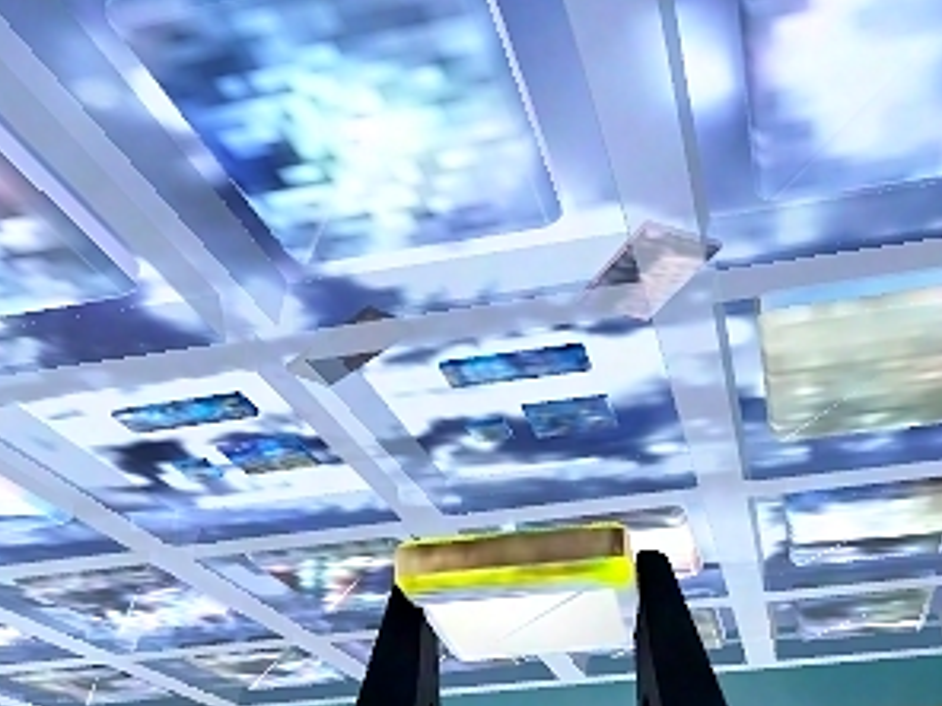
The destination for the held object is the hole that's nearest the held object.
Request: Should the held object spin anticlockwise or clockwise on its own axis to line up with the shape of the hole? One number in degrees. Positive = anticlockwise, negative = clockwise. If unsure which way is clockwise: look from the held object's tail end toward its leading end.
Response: 5
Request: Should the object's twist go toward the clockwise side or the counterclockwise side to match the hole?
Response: counterclockwise
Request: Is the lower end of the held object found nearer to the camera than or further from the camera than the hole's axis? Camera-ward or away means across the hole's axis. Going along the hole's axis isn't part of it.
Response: further
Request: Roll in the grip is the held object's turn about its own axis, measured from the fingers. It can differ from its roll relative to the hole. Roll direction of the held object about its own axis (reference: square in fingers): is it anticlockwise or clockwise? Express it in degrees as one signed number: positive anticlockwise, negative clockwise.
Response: 7
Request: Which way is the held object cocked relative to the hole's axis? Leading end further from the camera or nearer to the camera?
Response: further
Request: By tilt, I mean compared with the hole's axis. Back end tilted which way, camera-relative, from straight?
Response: Toward the camera.
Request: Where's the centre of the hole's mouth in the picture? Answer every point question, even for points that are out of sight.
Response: (528, 432)
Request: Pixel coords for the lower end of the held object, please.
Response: (531, 578)
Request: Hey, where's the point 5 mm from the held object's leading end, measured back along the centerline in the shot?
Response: (532, 616)
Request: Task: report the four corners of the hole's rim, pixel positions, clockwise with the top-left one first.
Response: (305, 360), (651, 311), (699, 487), (443, 516)
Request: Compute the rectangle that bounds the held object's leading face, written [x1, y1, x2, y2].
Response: [391, 518, 645, 626]
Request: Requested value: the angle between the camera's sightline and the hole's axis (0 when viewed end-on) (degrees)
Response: 64 degrees
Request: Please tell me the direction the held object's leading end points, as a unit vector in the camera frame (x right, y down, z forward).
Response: [-0.05, -0.93, 0.37]
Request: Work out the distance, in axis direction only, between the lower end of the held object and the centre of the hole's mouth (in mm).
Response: 16 mm
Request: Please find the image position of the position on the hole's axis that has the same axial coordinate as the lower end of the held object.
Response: (531, 555)
